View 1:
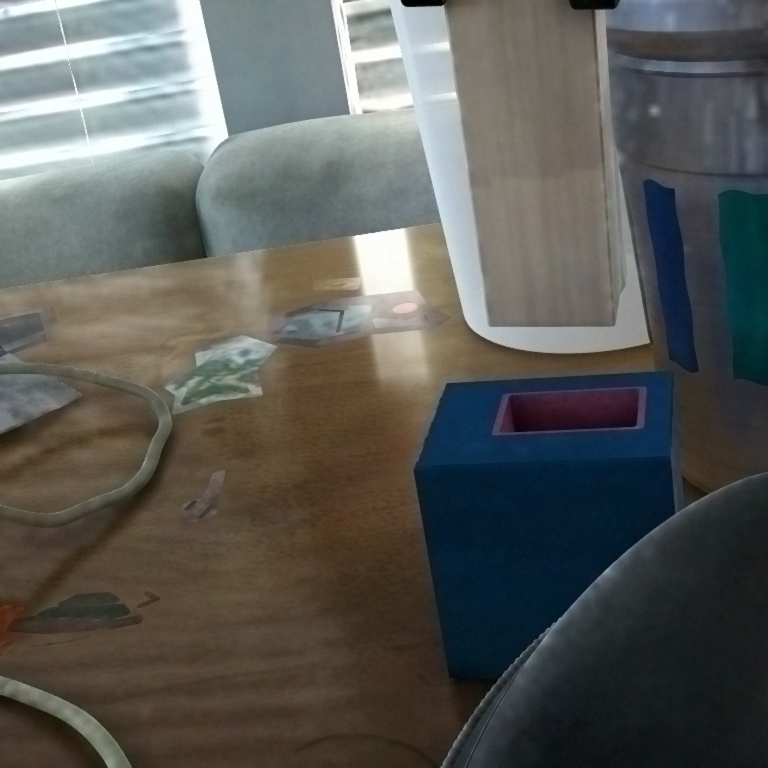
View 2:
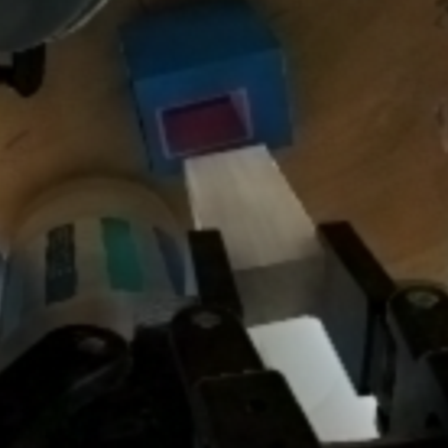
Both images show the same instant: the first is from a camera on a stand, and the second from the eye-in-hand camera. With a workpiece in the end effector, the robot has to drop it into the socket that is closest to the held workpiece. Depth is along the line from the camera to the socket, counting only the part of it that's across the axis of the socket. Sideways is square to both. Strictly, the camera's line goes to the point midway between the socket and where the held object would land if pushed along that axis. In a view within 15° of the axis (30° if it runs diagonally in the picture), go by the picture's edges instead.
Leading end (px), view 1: [555, 305]
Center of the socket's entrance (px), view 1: [570, 410]
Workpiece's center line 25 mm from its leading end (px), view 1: [544, 194]
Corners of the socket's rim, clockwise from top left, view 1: [509, 395], [639, 388], [636, 426], [499, 433]
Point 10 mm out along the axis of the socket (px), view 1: [565, 364]
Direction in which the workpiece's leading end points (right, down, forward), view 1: [0.16, 0.78, 0.60]
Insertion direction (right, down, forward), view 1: [0.16, 0.90, 0.41]
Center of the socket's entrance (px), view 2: [205, 124]
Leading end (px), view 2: [227, 174]
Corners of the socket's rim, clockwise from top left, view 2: [159, 111], [241, 91], [248, 136], [169, 155]
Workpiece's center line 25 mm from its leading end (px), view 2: [239, 205]
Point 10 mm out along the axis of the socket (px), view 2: [211, 139]
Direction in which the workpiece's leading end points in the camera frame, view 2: [-0.04, -0.20, 0.98]
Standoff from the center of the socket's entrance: 1.90 cm
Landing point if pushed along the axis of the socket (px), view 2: [214, 143]
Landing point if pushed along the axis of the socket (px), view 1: [565, 393]

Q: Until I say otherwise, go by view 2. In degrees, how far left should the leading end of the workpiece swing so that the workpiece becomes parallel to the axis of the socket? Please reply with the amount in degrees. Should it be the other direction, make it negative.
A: 0

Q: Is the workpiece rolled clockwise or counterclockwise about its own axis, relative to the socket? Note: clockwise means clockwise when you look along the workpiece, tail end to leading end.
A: Clockwise

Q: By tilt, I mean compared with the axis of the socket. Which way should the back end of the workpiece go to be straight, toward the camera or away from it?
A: Away from the camera, by 12°.

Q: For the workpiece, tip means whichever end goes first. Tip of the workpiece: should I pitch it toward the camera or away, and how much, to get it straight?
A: Toward, 12°

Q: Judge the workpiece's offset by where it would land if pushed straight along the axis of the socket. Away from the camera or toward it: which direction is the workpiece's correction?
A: Toward the camera.

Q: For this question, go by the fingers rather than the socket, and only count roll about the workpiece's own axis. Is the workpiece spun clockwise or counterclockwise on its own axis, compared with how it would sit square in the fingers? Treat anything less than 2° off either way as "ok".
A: Counterclockwise

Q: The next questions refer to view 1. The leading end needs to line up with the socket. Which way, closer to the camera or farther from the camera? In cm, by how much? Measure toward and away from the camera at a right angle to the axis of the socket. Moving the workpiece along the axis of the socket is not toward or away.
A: 0.79 cm closer
